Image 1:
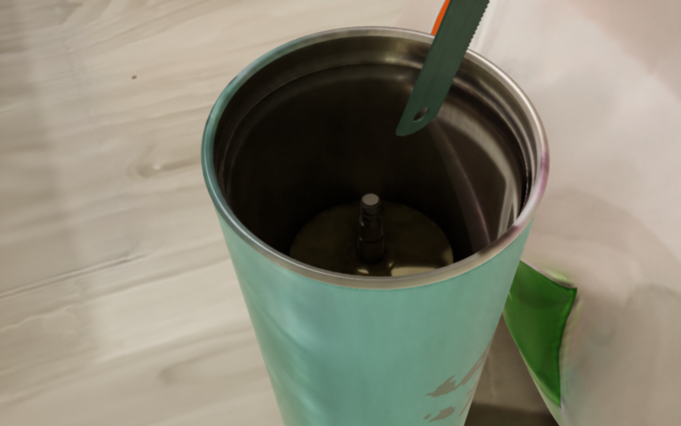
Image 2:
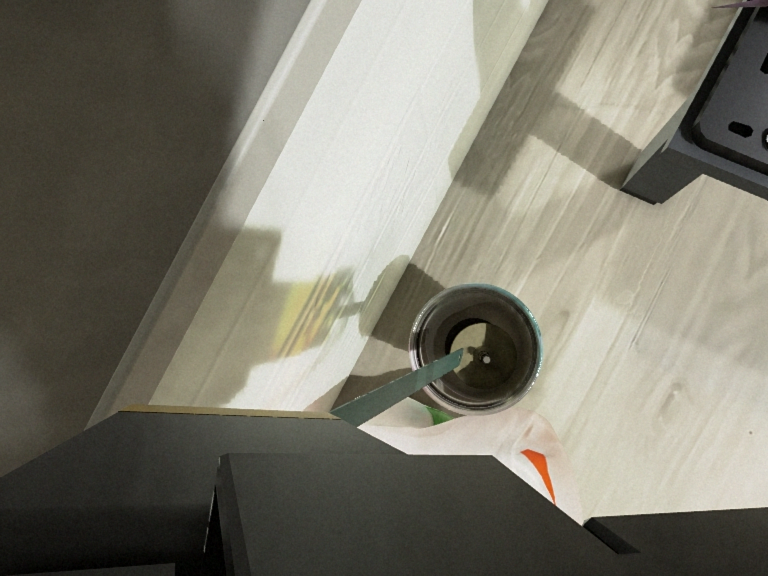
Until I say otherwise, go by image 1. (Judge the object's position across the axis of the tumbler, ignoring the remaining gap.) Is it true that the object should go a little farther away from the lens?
Yes
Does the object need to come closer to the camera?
No.
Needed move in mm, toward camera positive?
-1.6 mm
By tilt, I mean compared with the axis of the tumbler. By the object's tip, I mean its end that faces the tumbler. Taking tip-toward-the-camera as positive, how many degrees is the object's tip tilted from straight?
-3 degrees
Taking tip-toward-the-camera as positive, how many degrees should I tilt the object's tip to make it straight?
3 degrees
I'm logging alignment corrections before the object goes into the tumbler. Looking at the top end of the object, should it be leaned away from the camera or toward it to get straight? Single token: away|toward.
away
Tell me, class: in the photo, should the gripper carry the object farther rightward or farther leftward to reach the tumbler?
It should carry it farther leftward.
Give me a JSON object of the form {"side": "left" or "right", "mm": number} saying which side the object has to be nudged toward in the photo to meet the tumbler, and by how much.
{"side": "left", "mm": 9.1}
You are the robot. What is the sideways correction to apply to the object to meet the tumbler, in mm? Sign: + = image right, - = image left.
-9.1 mm
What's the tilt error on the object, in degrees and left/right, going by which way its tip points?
12° left
